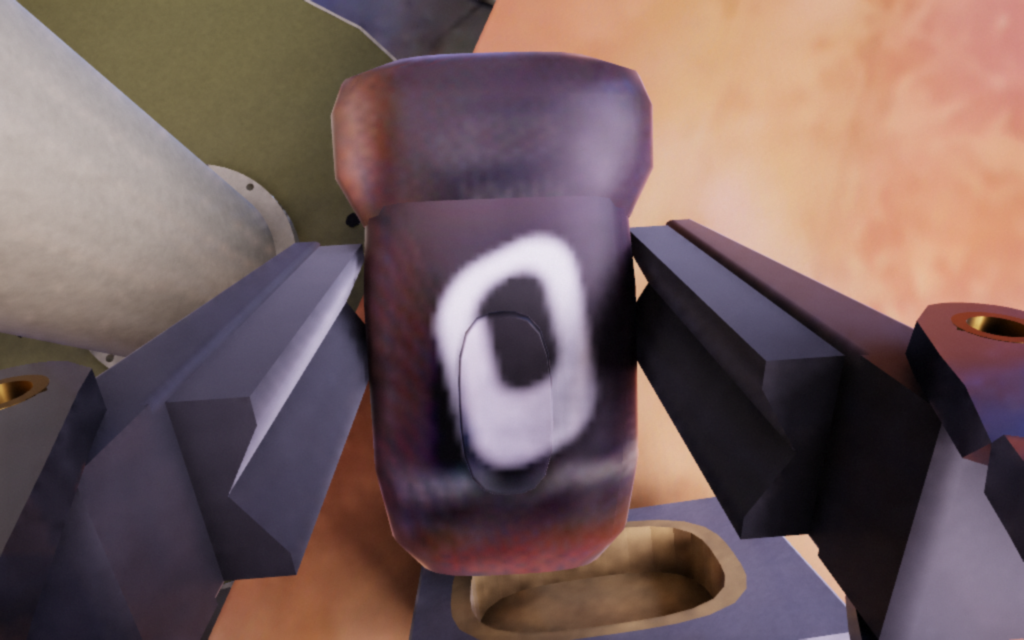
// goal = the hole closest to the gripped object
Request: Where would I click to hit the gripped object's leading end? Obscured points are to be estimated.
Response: (511, 556)
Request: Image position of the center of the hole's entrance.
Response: (593, 573)
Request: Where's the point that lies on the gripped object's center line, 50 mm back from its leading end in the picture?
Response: (500, 295)
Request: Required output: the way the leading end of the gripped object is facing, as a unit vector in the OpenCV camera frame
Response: [0.04, 0.99, 0.10]
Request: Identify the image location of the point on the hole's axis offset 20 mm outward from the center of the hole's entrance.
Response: (582, 472)
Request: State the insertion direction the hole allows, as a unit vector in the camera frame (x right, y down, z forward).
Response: [0.13, 0.97, 0.20]
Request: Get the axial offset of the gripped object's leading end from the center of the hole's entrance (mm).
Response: 1 mm
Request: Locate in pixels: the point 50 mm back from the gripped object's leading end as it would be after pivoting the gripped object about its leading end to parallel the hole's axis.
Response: (474, 300)
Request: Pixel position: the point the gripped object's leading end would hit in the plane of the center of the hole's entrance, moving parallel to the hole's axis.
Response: (512, 563)
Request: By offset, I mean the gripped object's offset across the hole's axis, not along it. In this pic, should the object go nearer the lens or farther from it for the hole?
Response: Nearer
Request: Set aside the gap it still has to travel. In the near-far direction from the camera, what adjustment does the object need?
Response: Move it nearer the camera.
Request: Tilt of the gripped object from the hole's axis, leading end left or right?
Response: left
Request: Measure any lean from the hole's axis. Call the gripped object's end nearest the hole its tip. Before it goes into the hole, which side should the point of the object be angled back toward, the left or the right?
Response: It should be angled back toward the right.
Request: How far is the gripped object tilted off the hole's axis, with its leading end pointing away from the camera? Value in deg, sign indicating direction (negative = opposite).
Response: -5.8
